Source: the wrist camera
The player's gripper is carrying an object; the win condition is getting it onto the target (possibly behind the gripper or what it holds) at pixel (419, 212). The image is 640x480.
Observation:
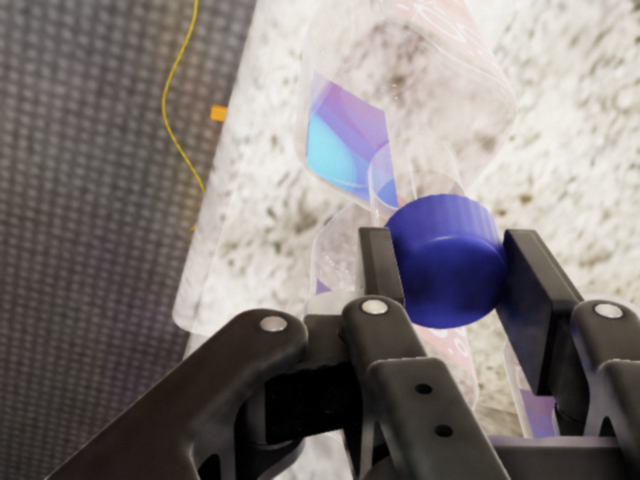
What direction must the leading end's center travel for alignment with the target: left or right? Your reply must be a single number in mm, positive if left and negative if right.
3.2
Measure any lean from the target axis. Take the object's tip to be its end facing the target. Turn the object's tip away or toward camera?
away
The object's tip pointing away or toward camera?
toward
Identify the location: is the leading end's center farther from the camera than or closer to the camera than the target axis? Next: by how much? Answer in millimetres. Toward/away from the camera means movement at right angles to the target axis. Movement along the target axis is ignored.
4.2 mm farther
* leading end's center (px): (438, 244)
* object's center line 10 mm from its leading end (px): (443, 268)
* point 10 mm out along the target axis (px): (423, 233)
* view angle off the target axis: 33°
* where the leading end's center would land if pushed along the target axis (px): (434, 222)
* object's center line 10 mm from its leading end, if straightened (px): (443, 267)
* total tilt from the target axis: 2°
